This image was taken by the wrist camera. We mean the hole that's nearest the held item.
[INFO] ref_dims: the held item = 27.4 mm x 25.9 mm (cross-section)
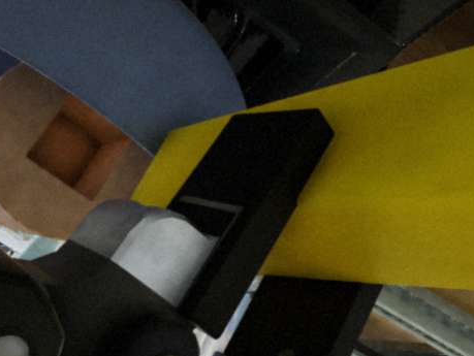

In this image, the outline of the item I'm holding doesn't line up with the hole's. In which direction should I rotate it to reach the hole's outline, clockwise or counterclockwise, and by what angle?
Counterclockwise, 3°.

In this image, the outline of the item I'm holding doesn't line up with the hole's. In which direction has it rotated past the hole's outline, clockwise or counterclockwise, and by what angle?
Clockwise, 3°.
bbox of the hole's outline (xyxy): [24, 88, 133, 202]
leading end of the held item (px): (179, 201)
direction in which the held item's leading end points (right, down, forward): [-0.72, 0.10, 0.69]
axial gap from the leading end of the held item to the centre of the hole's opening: 53 mm

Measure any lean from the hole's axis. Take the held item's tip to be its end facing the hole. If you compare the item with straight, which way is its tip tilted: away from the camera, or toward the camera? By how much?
Toward the camera, 6 degrees

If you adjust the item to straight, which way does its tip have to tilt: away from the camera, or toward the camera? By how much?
Away from the camera, 6 degrees

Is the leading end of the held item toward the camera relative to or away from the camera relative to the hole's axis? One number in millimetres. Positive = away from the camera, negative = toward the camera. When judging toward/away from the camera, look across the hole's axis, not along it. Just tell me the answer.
1

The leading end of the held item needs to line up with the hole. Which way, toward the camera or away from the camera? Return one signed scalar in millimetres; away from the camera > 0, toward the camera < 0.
-1
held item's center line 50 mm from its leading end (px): (357, 182)
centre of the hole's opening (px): (83, 146)
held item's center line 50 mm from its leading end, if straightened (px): (343, 203)
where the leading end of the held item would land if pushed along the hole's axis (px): (93, 199)

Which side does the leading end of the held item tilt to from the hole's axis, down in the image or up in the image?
down

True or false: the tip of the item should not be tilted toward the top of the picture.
False

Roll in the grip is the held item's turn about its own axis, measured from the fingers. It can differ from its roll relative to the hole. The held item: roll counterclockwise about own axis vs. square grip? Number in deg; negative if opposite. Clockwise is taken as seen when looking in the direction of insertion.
1
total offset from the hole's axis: 19 mm
